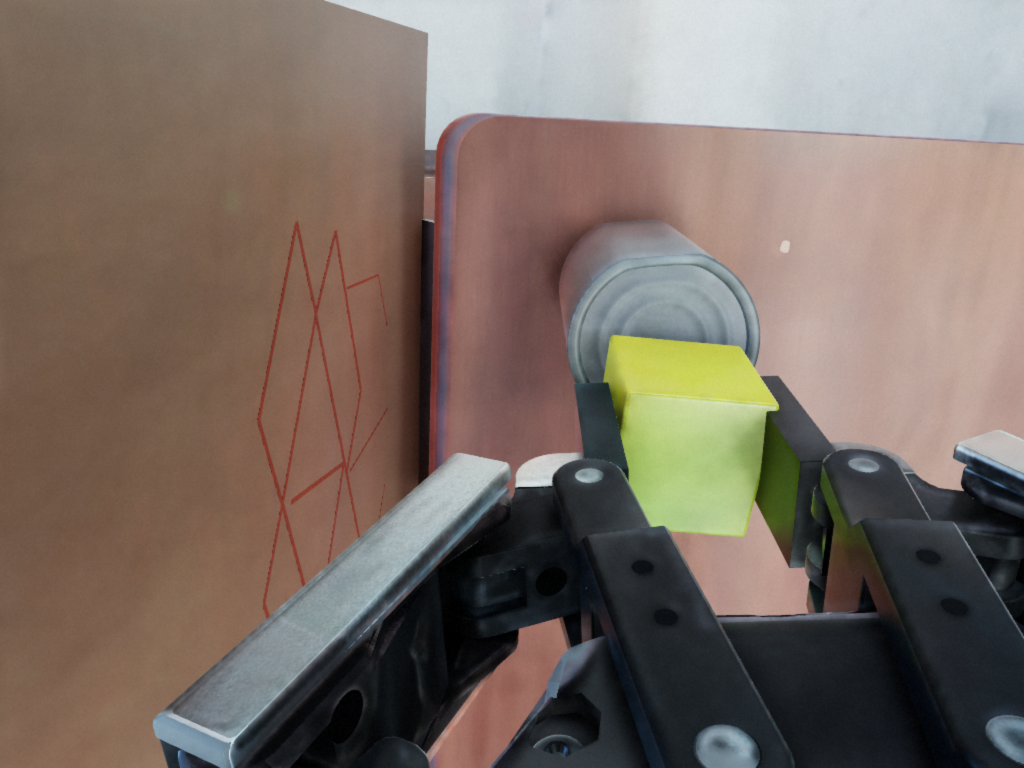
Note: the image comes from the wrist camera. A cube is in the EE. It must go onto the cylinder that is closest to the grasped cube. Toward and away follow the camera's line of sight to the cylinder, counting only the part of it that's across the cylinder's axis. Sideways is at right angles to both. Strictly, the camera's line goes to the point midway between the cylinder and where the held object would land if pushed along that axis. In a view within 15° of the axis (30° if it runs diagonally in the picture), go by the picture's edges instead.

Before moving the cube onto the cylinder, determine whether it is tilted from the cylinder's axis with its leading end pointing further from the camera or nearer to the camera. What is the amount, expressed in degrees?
nearer, 7°

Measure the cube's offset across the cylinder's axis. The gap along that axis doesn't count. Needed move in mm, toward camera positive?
10.6 mm

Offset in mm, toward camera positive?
-10.6 mm

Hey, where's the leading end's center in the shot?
[663, 401]

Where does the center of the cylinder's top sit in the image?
[663, 343]

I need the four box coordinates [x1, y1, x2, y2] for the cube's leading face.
[590, 333, 741, 464]

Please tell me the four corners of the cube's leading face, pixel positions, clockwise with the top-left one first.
[610, 333], [741, 345], [713, 464], [590, 454]

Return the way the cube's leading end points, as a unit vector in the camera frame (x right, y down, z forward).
[0.00, -0.43, 0.90]

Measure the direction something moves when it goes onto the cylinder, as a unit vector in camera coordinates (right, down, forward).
[0.02, -0.31, 0.95]

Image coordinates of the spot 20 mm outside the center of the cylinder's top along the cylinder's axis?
[678, 370]

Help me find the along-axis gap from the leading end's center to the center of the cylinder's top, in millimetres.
4.8 mm

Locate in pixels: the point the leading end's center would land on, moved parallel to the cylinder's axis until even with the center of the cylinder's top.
[660, 394]

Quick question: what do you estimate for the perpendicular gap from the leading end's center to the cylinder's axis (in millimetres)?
12.1 mm
